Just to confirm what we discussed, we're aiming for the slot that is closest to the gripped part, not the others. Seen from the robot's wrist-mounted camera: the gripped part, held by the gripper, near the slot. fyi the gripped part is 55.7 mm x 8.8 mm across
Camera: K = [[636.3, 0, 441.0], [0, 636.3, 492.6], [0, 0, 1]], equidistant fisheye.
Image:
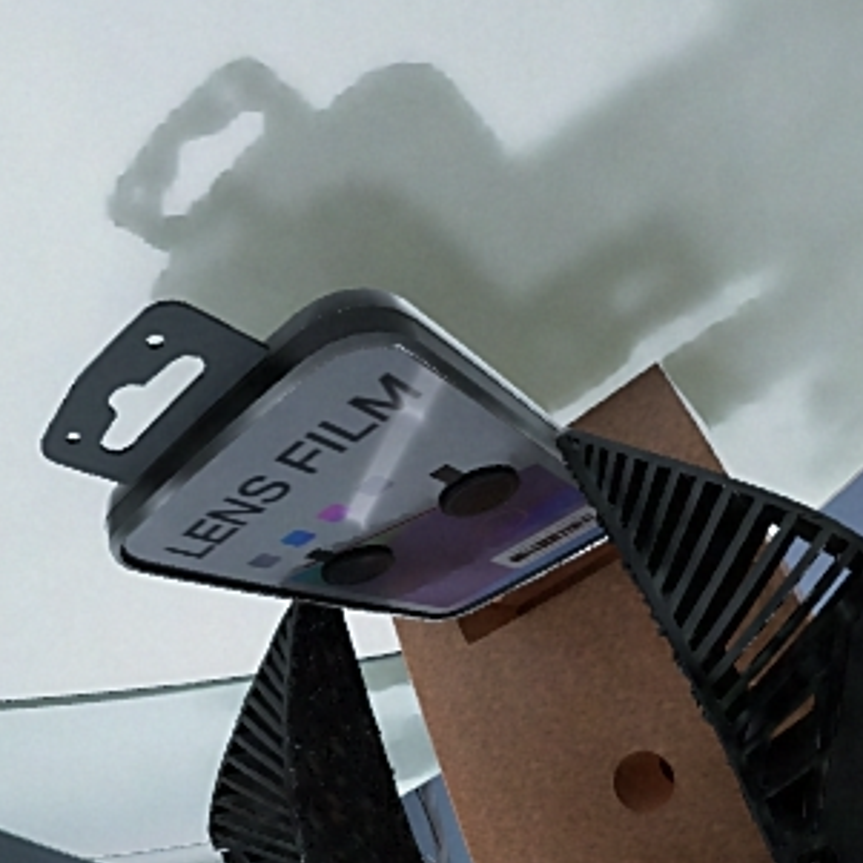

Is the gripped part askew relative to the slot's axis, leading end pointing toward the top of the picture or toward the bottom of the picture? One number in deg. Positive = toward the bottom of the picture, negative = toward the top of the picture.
1
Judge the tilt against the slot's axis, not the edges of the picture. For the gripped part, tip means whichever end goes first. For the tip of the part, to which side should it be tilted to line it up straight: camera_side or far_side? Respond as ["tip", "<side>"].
["tip", "camera_side"]
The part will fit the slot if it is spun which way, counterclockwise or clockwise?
counterclockwise
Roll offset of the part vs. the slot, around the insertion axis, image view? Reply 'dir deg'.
cw 2
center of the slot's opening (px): [552, 565]
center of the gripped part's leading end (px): [535, 559]
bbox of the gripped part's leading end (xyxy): [452, 500, 627, 614]
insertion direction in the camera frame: [0.60, 0.23, 0.76]
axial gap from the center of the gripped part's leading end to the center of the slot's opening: 8.3 mm
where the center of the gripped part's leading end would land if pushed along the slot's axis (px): [552, 564]
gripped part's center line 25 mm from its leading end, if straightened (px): [474, 541]
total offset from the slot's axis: 0.2 mm
